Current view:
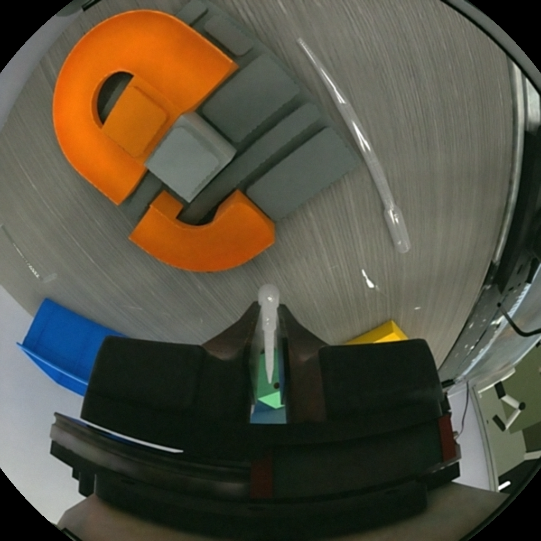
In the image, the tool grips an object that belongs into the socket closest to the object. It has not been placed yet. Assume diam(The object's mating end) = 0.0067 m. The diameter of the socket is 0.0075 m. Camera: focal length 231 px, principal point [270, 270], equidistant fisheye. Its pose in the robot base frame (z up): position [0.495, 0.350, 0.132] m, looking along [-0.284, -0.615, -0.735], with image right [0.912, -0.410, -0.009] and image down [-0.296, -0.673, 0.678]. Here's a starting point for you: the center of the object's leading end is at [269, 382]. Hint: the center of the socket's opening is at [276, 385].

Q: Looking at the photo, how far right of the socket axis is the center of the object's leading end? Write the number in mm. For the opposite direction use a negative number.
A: -7.4
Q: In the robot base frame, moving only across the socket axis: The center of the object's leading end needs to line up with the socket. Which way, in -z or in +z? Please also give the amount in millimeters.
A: +z, 4.3 mm
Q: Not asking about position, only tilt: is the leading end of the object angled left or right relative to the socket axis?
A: left
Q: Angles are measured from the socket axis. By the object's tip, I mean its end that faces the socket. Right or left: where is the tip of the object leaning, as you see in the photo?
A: left
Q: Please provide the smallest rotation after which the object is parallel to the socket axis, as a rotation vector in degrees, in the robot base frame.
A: [0, 0, 24]
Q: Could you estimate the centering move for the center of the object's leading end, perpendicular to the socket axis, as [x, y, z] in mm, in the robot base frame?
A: [7.4, 0.0, 4.3]
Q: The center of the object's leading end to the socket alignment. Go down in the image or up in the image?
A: down
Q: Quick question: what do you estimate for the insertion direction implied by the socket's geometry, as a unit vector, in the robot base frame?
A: [0.00, -1.00, 0.00]
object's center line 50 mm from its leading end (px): [269, 364]
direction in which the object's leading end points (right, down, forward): [0.00, 0.73, 0.68]
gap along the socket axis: 2.4 mm
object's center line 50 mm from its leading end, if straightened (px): [247, 365]
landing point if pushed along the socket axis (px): [270, 382]
